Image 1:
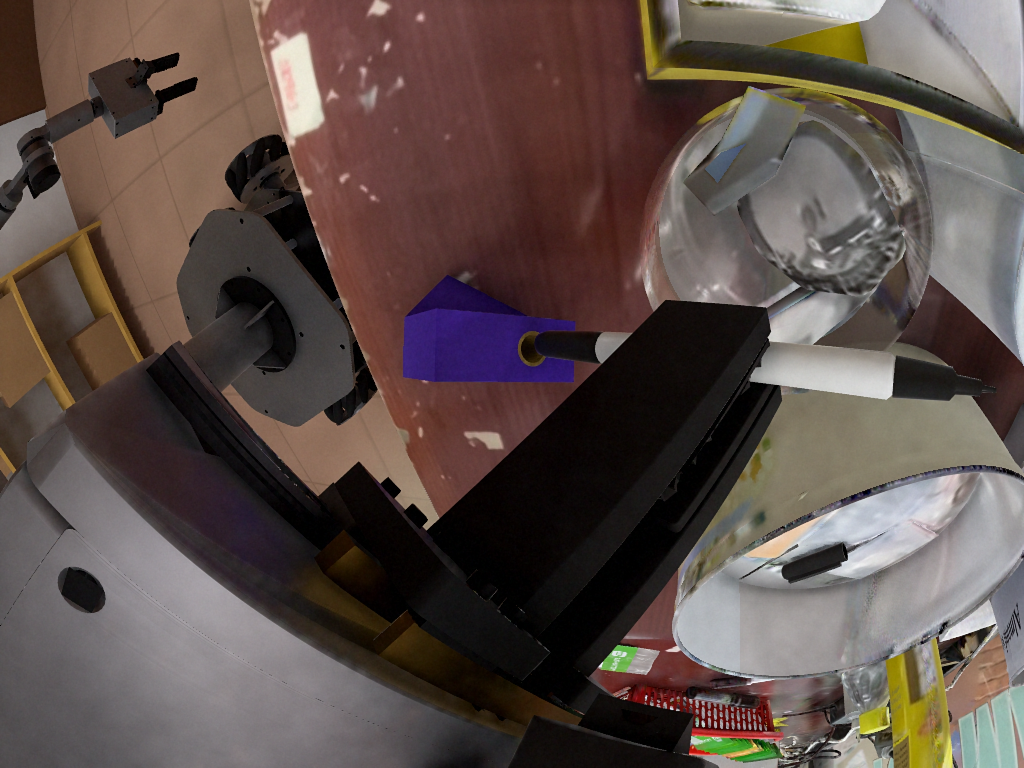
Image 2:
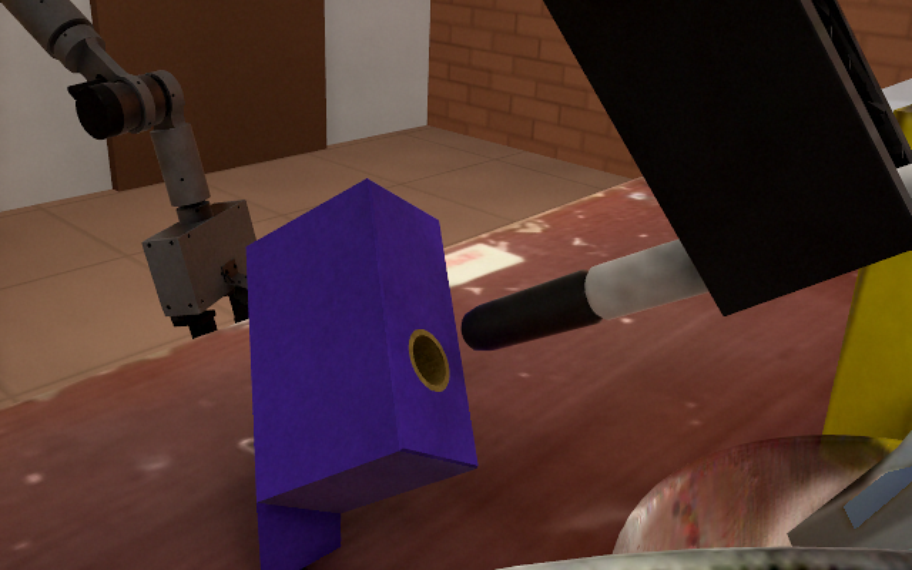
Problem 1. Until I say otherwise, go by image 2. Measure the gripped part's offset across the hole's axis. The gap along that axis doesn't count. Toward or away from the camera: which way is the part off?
Away from the camera
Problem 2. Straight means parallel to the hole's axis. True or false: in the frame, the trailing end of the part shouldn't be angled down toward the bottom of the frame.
True
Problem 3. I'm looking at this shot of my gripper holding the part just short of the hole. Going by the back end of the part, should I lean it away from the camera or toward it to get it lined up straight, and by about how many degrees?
Away from the camera, 6°
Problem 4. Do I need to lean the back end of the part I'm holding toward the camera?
No.
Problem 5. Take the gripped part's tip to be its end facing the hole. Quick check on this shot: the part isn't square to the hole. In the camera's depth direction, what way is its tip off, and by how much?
Away from the camera, 6°
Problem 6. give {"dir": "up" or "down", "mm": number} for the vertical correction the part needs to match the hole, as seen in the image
{"dir": "down", "mm": 1.9}
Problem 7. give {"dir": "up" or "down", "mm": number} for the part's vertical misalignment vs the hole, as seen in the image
{"dir": "up", "mm": 1.9}
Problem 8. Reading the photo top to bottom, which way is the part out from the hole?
Toward the top
